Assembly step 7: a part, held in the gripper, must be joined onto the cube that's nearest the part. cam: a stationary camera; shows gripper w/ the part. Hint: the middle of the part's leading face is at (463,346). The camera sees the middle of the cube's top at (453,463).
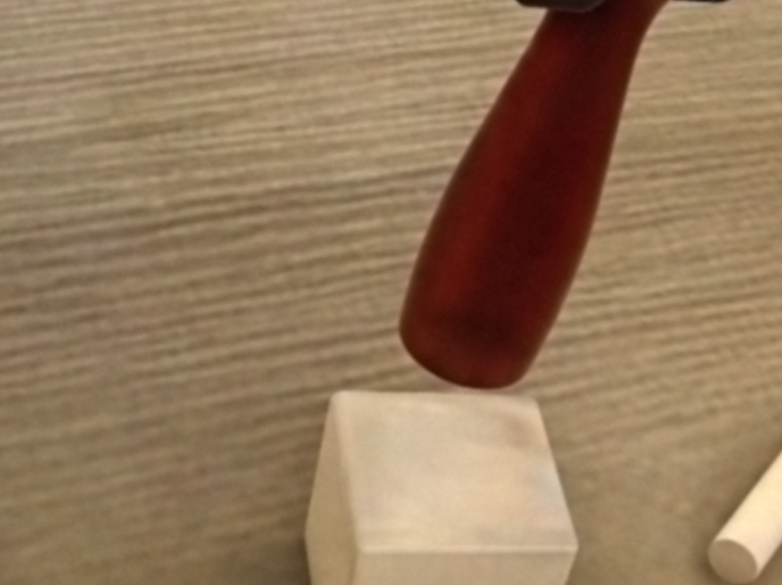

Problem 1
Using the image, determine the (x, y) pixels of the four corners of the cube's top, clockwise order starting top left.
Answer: (330,386), (536,390), (581,544), (358,546)
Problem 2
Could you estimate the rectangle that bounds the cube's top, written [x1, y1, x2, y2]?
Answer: [330, 386, 581, 546]
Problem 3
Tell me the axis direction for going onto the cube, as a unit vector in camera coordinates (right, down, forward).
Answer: [-0.23, 0.71, 0.67]
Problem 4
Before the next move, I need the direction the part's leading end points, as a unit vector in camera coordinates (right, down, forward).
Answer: [-0.34, 0.72, 0.61]
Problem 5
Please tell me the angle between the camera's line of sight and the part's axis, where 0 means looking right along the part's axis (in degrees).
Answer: 54°
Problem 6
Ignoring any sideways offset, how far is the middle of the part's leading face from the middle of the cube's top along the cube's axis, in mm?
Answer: 17.8 mm
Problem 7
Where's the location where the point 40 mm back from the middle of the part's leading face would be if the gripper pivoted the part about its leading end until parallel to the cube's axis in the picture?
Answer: (528,80)
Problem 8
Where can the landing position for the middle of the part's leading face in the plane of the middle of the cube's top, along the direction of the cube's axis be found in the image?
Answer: (439,444)
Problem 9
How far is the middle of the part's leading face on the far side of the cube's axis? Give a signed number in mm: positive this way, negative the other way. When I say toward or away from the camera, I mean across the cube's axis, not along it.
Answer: 2.9
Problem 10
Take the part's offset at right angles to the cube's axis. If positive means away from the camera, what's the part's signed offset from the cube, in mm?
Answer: +2.9 mm
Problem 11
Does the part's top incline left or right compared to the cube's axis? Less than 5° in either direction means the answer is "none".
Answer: Right
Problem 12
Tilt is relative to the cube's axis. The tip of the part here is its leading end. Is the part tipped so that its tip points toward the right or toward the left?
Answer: Its tip points toward the left.
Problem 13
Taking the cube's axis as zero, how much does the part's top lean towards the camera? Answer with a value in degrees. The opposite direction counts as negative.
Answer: -3
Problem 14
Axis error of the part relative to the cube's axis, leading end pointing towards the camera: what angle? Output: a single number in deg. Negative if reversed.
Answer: 3
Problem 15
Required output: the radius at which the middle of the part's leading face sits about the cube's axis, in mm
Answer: 3.7 mm
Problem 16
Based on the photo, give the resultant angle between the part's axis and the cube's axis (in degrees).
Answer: 7°
